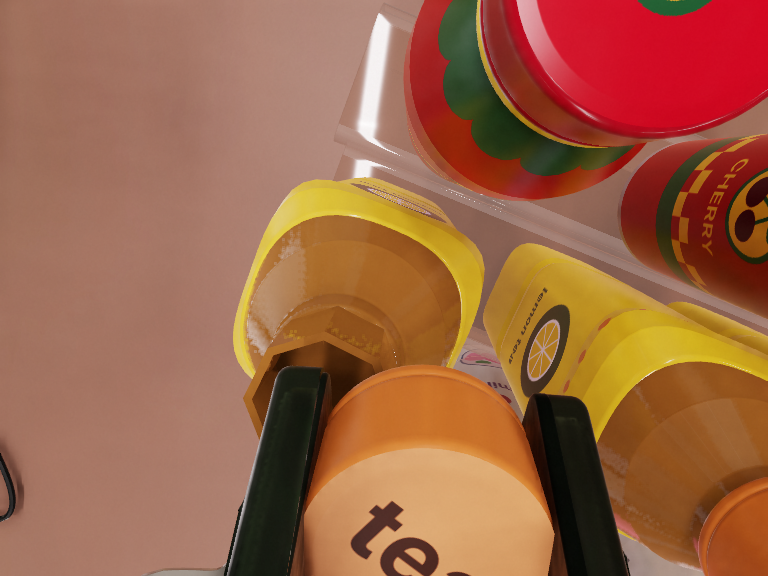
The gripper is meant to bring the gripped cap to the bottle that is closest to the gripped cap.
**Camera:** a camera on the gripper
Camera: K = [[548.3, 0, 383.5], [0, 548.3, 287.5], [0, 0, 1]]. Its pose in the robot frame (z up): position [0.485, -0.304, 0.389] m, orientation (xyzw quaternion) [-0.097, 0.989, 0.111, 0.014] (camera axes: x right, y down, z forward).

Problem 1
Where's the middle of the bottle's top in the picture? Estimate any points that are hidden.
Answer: (319, 405)
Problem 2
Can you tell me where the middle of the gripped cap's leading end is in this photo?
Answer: (422, 455)
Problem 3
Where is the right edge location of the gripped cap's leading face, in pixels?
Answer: (524, 472)
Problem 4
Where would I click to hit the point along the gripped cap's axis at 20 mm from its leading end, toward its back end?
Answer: (424, 556)
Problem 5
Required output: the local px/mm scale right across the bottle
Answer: 6.0
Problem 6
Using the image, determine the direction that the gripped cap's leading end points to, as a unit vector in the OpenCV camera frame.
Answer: [0.06, -0.30, 0.95]
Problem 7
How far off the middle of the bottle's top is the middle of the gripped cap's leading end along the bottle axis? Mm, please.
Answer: 9 mm
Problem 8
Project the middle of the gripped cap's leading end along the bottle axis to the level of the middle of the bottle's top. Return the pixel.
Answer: (421, 428)
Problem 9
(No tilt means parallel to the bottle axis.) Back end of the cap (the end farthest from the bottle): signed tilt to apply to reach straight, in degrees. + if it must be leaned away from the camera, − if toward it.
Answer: -5°
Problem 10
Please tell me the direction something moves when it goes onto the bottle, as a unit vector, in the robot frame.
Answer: [0.00, 0.00, -1.00]
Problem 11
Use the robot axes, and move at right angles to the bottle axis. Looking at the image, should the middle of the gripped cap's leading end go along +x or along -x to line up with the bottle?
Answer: +x
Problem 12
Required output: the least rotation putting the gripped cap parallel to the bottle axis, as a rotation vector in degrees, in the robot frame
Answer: [5, 1, 0]
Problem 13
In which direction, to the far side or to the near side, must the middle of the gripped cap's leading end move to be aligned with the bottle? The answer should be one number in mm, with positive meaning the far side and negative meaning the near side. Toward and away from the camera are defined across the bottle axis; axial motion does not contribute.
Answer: -1
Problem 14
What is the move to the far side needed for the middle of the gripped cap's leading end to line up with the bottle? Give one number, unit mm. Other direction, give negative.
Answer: -1
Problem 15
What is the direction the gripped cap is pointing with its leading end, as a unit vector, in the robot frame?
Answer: [0.01, -0.08, -1.00]
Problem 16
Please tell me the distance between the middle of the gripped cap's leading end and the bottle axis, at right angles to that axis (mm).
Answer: 17 mm
